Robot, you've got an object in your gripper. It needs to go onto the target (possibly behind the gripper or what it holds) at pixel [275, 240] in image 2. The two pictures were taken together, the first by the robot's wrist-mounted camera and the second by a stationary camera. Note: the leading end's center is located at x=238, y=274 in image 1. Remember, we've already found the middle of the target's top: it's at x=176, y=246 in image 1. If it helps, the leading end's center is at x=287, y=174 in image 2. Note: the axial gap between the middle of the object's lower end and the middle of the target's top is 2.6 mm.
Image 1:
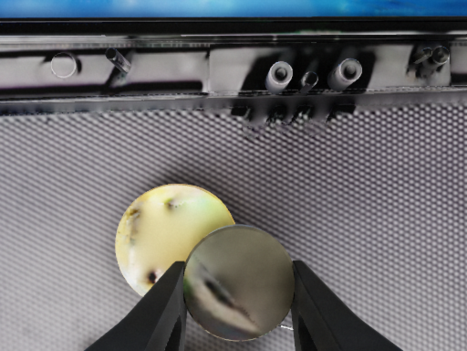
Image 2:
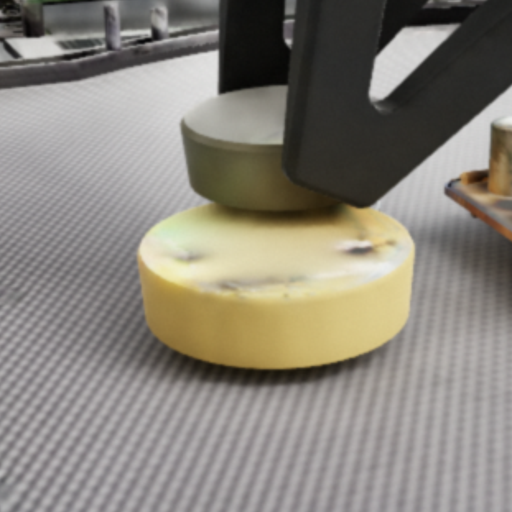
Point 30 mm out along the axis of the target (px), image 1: x=157, y=274
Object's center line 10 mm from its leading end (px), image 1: x=238, y=284
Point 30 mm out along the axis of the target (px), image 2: x=270, y=31
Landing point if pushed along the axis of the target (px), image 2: x=288, y=190
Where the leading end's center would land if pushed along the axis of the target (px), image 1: x=238, y=272
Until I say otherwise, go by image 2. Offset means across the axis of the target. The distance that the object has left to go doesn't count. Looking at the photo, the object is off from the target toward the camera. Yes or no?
No
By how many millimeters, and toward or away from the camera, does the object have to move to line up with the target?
20.7 mm toward the camera.
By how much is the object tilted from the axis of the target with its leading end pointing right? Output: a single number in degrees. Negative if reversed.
+1
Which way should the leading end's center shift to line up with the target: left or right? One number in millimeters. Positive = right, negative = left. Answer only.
-2.1
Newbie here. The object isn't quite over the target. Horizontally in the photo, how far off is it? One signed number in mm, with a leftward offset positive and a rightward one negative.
-2.1 mm
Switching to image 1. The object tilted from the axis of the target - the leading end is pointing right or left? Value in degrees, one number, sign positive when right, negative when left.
0
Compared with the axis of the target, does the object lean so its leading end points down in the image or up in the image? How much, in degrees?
1 degree down
